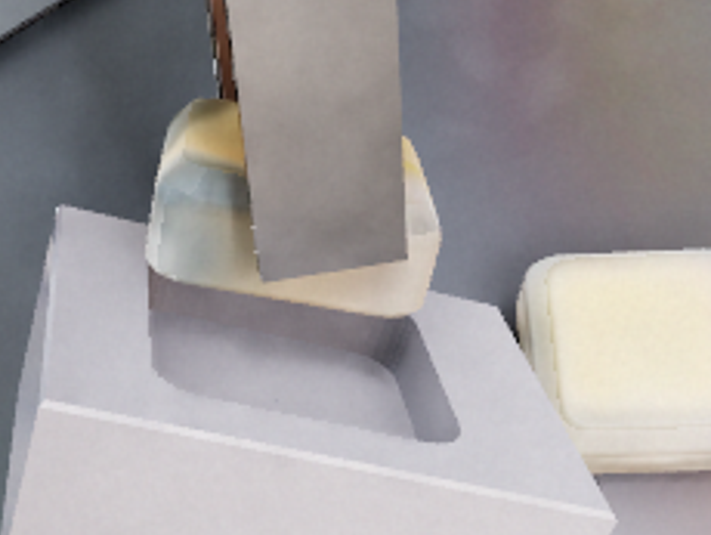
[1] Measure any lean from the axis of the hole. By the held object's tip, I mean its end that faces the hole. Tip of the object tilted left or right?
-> Right
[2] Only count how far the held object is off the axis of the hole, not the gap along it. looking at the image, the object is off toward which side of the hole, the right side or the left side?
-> the left side
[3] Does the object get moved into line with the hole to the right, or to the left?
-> right
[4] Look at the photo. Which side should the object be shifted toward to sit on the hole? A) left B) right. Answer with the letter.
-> B
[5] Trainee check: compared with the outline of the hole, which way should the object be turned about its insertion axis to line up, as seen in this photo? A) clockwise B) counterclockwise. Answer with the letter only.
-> B
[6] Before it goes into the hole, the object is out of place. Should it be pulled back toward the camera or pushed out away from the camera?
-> Pulled back
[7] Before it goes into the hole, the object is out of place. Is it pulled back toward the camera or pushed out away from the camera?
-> Pushed out
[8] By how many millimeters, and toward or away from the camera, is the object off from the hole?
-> 18.9 mm away from the camera.
